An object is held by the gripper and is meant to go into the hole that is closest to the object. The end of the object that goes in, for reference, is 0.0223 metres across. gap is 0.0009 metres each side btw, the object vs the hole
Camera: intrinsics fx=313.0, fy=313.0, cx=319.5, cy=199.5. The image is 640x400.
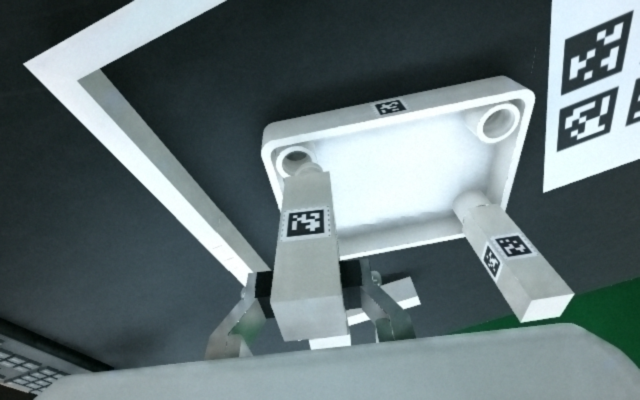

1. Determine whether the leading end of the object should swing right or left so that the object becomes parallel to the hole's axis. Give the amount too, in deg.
4° left

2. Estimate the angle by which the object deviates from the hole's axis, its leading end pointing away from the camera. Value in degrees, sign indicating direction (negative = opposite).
+3
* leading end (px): (310, 173)
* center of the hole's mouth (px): (297, 164)
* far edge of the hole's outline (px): (298, 177)
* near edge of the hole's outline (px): (295, 151)
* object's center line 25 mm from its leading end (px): (310, 191)
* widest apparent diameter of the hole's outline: 31 px
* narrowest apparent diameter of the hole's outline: 26 px
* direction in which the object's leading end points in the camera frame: [-0.03, -0.58, 0.81]
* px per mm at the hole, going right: 1.3
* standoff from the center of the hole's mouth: 12.6 mm
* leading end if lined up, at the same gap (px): (298, 173)
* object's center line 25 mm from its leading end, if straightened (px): (312, 192)
